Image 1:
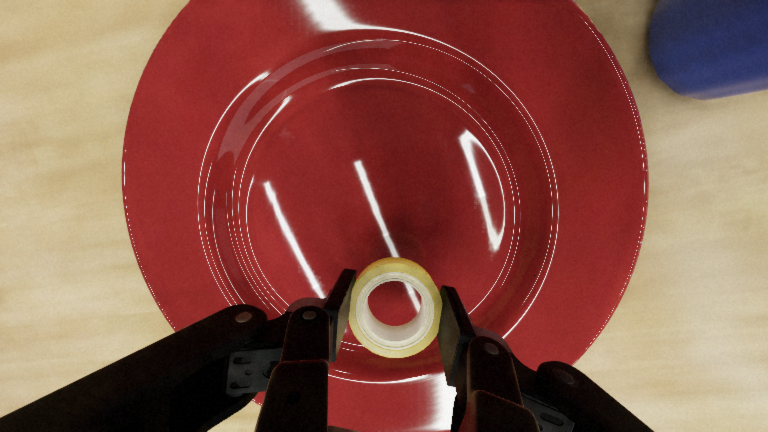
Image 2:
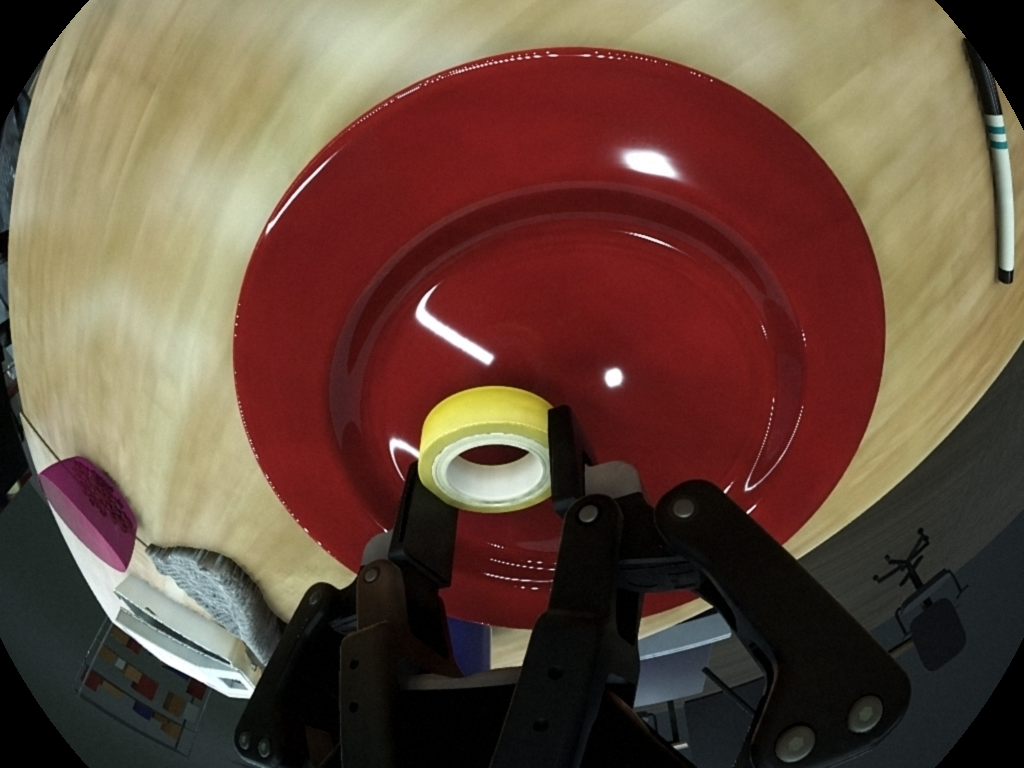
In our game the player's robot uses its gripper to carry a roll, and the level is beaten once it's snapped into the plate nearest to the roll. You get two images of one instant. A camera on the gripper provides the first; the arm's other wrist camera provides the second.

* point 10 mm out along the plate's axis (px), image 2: x=583, y=486
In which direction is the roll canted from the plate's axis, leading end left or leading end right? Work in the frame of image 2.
left
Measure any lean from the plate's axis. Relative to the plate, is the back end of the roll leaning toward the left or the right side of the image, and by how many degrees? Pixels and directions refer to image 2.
Toward the right side, 4 degrees
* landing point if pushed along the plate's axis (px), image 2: x=494, y=426
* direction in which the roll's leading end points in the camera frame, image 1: [0.03, -0.02, 1.00]
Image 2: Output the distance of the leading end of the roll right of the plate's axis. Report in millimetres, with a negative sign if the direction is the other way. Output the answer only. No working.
-29.2
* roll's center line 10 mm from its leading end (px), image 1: x=394, y=307
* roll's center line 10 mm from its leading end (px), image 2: x=494, y=463
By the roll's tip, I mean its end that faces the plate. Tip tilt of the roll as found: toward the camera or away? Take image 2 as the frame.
As found, the tip is tilted 10° toward the camera.
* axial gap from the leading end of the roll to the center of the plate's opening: 6.3 mm
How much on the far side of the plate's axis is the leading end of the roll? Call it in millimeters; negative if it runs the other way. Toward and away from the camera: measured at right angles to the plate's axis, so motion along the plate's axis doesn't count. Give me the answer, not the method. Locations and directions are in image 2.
-20.1
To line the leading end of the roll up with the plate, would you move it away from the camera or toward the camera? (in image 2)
away
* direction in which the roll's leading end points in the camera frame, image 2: [-0.06, -0.66, 0.75]
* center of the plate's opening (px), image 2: x=580, y=466
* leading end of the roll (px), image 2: x=493, y=438
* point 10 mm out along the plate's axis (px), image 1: x=365, y=242
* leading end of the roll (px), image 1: x=394, y=299
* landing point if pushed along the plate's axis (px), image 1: x=394, y=292
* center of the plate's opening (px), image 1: x=368, y=236
